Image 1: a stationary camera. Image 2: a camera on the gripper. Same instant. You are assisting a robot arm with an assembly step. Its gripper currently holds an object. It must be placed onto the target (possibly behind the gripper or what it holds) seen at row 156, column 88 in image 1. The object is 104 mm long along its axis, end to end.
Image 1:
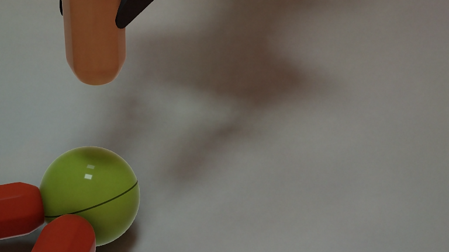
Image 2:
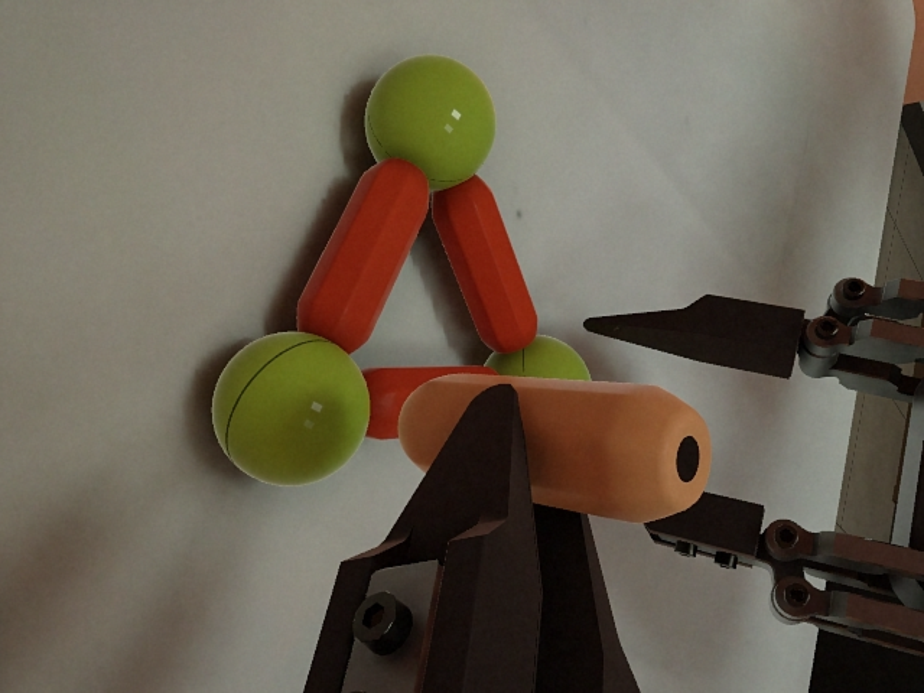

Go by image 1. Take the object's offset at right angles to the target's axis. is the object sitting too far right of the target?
yes

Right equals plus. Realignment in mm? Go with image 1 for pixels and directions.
-4.1 mm

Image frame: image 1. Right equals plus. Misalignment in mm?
4.1 mm
